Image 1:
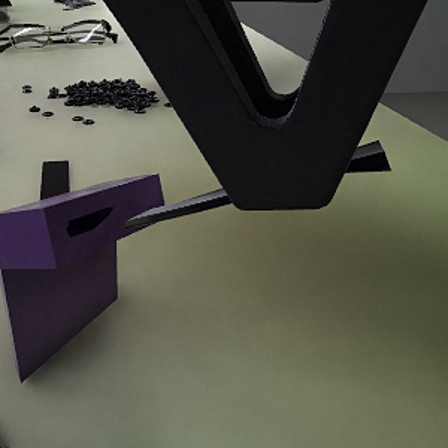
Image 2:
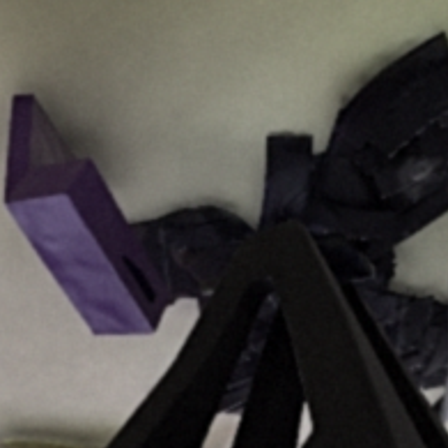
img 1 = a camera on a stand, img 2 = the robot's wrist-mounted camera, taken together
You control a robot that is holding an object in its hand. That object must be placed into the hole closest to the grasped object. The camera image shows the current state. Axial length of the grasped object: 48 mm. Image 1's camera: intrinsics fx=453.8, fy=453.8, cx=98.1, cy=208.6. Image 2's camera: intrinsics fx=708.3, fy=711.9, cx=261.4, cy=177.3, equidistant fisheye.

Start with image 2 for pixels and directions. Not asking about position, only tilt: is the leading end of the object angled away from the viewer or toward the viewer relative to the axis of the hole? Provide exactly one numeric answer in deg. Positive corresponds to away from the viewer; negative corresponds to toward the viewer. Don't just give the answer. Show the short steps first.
If it were straight, the object would be seen about 60° from end-on
It's seen about 50° from end-on
Its back end leans 60 - 50 = 10° toward the viewer, so its leading end points away from the viewer
Answer: +10
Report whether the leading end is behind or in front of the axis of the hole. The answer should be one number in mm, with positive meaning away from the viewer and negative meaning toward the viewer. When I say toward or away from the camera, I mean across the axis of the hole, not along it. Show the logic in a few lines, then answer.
Image 2: leading end at (186, 272), hole at (139, 276)
Image 1: leading end at (137, 219), hole at (92, 221)
Let g be the gap along the axis, d the offset away from image 2's camera, and s the offset downward in image 2
s ≈ 0.0 mm
In image 2 it looks 11.5 mm out along the axis: 0.83 g + 0.55 d = 11.5
In image 1 it looks 9.8 mm out along the axis: 0.74 g - 0.36 d - 0.57 s = 9.8
Solving: g = 13.5 mm, d = 0.5 mm
Answer: +0.5
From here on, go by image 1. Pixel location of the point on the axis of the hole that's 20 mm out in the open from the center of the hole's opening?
(162, 214)
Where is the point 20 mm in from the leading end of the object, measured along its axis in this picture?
(222, 195)
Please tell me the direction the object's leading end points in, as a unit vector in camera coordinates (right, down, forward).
[-0.78, 0.24, 0.58]
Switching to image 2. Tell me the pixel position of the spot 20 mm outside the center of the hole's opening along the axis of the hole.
(208, 271)
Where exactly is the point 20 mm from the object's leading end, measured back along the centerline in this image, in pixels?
(253, 267)
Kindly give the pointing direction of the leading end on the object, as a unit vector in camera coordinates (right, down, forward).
[-0.83, 0.14, 0.55]
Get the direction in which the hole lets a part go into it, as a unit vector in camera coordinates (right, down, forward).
[-0.91, 0.13, 0.39]
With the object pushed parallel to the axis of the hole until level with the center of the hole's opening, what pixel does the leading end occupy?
(140, 276)
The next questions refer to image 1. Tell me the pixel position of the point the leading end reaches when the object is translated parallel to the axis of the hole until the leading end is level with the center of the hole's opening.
(91, 223)
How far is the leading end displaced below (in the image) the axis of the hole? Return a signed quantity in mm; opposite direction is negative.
+0.5
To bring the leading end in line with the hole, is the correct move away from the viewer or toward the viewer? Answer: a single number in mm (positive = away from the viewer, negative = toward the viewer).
+0.3
